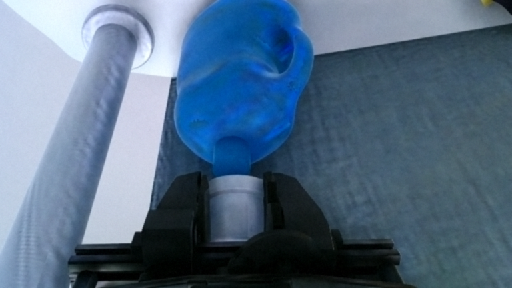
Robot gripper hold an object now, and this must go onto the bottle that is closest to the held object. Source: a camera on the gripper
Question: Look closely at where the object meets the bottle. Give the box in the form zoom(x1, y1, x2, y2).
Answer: zoom(160, 140, 280, 260)
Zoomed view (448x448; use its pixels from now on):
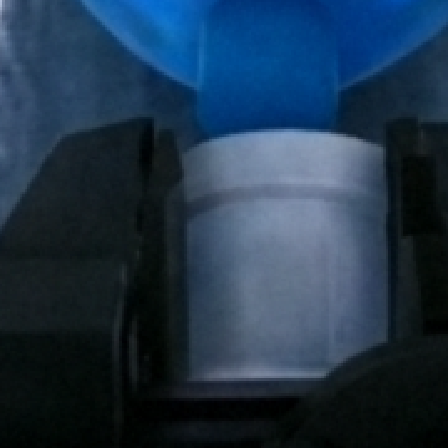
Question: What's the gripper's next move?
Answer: Swing the object's tail end 21 degrees towards the camera, pivoting on its leading end. Shift the object 2.4 mm left and 1.5 mm towards the camera. Then push it straight on.
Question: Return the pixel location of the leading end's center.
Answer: (288, 173)
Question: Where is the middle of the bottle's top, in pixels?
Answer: (266, 111)
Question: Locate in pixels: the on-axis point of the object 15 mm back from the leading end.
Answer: (287, 310)
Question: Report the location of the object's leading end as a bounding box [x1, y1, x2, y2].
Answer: [168, 127, 407, 214]
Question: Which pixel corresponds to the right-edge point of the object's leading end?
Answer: (407, 174)
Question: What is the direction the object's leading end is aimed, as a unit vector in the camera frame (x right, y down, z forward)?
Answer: [-0.01, -0.90, 0.44]
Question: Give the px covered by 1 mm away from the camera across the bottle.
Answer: 6.4
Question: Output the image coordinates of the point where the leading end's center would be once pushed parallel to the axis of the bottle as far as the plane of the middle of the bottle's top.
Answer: (288, 121)
